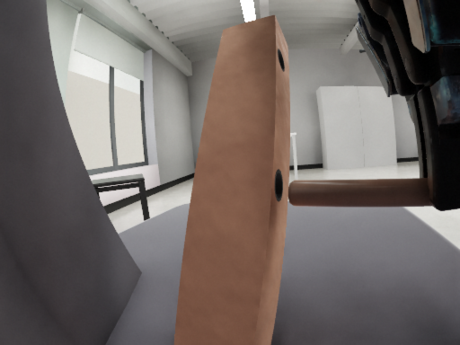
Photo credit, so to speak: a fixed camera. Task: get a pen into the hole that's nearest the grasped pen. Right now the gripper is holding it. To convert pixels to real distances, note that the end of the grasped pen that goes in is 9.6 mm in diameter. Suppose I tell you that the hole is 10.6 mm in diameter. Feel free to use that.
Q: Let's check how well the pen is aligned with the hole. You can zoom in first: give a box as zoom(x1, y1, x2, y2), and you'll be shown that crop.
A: zoom(220, 140, 390, 310)
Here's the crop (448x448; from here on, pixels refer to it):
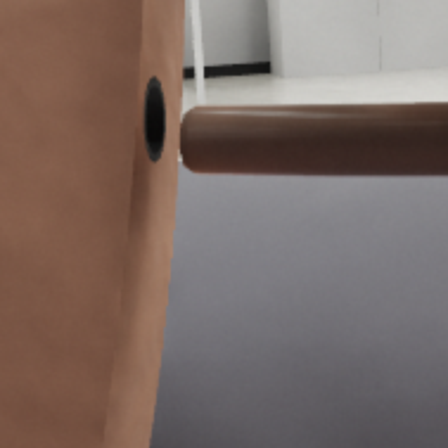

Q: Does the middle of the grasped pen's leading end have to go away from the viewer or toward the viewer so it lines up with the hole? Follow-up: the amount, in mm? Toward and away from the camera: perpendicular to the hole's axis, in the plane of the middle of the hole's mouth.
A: Away, 4 mm

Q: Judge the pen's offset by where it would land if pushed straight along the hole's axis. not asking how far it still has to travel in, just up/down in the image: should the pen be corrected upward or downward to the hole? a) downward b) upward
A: b
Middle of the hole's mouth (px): (155, 119)
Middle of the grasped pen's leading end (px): (187, 139)
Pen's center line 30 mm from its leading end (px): (403, 139)
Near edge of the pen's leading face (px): (177, 140)
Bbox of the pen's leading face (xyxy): [177, 105, 195, 173]
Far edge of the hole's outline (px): (164, 119)
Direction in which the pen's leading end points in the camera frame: [-0.86, 0.02, 0.51]
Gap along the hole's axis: 6 mm
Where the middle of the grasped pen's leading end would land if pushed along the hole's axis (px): (148, 139)
